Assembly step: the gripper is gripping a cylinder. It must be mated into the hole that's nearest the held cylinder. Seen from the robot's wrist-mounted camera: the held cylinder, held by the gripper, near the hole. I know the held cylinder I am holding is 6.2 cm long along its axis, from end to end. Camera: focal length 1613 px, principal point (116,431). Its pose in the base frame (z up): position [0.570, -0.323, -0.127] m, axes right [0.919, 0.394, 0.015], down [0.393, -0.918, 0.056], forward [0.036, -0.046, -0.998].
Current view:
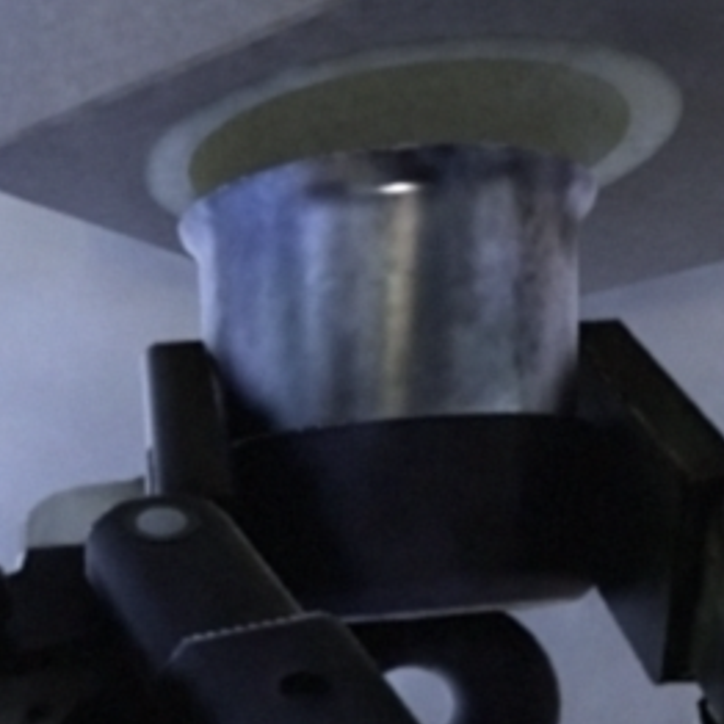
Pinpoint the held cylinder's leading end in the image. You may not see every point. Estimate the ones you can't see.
(382,212)
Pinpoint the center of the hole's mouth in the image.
(403,155)
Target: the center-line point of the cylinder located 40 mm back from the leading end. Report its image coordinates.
(405,599)
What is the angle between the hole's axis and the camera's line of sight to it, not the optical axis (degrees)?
68.1 degrees
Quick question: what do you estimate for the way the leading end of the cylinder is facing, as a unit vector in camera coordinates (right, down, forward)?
[-0.03, -0.98, 0.17]
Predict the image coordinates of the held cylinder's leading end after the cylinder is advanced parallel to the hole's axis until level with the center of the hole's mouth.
(380,180)
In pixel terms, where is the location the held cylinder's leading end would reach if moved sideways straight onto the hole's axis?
(406,188)
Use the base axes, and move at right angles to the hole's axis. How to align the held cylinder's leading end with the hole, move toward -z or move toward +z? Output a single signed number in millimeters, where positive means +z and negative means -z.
6.3
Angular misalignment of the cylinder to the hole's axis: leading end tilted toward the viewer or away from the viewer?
toward
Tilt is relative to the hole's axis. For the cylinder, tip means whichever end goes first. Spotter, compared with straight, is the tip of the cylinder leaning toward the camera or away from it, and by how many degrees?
Toward the camera, 2.9°
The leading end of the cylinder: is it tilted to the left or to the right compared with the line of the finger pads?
right
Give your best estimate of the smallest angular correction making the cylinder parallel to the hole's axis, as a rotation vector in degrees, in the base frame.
[-3, -1, 0]
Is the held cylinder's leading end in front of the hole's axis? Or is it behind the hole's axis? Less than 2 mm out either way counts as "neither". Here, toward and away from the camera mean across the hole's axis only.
behind
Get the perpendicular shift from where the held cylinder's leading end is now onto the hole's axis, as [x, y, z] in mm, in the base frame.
[0.4, 2.2, 6.3]
